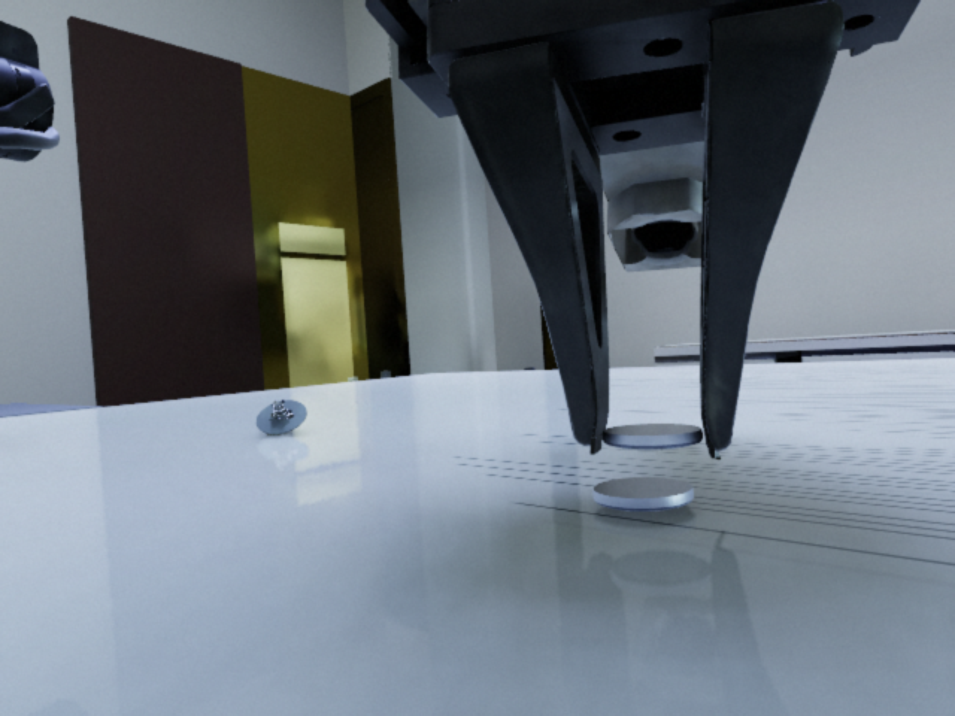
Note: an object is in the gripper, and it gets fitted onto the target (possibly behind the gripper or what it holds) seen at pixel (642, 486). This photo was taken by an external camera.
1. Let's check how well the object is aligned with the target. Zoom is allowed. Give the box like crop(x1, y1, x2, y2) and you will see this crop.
crop(590, 360, 810, 580)
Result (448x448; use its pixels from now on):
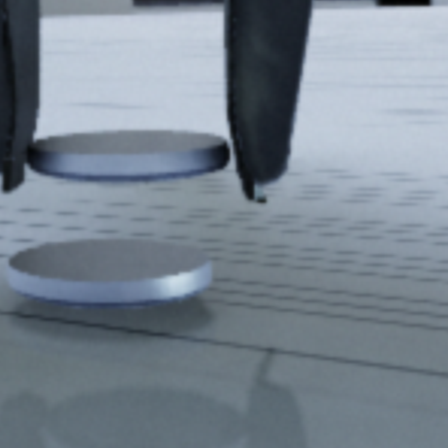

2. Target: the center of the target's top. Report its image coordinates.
(106, 258)

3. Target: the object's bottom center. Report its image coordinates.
(127, 172)

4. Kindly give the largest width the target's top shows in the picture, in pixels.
202 px

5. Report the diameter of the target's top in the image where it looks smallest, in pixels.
43 px

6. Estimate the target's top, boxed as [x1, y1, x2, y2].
[8, 237, 210, 281]

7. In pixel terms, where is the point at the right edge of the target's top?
(211, 256)

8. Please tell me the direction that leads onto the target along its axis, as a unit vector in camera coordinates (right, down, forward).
[0.07, 1.00, 0.02]

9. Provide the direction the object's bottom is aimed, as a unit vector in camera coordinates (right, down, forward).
[0.05, 1.00, 0.01]

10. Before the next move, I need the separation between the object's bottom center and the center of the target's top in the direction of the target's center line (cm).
0.83 cm

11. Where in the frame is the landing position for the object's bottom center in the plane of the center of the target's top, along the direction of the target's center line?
(132, 253)

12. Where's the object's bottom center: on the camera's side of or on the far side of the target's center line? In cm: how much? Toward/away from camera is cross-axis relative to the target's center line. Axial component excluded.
far side, 0.19 cm

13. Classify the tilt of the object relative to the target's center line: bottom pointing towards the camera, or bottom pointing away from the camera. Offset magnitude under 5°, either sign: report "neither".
neither

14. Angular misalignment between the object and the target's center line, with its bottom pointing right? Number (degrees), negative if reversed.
-1

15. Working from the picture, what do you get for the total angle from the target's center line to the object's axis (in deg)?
1°
